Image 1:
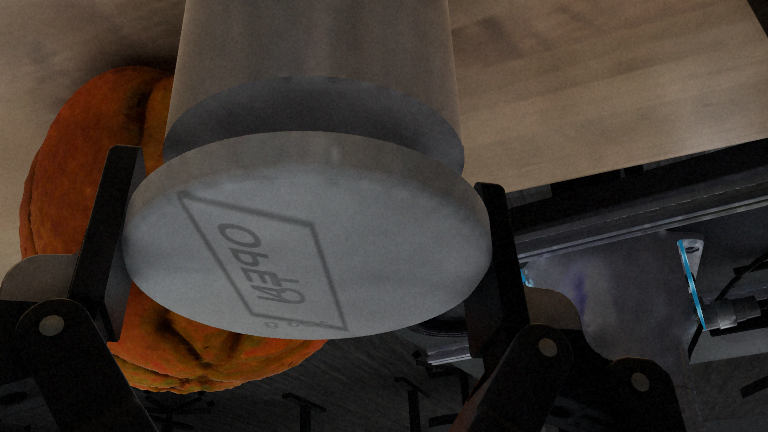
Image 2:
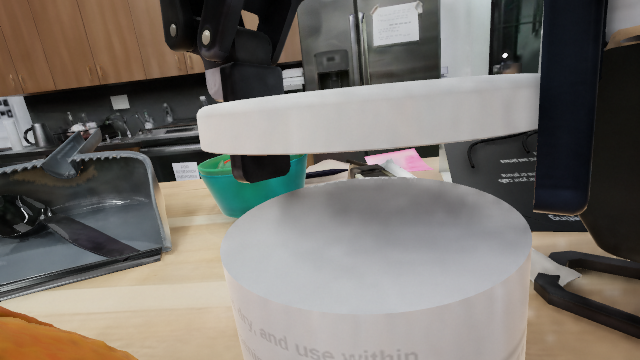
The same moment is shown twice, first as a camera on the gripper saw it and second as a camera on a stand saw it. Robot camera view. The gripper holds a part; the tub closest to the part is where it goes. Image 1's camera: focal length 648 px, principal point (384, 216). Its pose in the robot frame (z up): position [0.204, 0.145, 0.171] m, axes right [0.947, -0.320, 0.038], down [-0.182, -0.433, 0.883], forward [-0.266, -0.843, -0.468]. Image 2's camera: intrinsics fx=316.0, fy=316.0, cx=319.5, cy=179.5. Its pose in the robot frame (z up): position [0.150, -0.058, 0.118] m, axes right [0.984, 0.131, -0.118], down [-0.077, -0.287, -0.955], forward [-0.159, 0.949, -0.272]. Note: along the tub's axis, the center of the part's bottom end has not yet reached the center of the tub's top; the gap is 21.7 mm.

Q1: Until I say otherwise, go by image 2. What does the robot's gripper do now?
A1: Swing the part's tail end 4° toward the viewer, pivoting on its leading end. Move the part 1.7 mm to the left and 5.2 mm toward the viewer. Then guide it straight on.
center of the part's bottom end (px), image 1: (312, 241)
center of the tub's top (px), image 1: (317, 172)
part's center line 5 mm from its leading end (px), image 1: (312, 261)
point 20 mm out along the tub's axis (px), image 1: (316, 244)
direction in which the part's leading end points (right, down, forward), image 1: [-0.04, -0.85, 0.52]
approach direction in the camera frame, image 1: [-0.04, -0.88, 0.47]
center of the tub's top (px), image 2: (363, 216)
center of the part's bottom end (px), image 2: (362, 130)
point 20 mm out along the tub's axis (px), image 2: (356, 141)
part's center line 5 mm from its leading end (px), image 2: (361, 111)
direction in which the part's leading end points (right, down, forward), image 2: [0.09, 0.97, 0.22]
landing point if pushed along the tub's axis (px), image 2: (369, 208)
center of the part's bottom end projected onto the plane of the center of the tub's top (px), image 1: (314, 160)
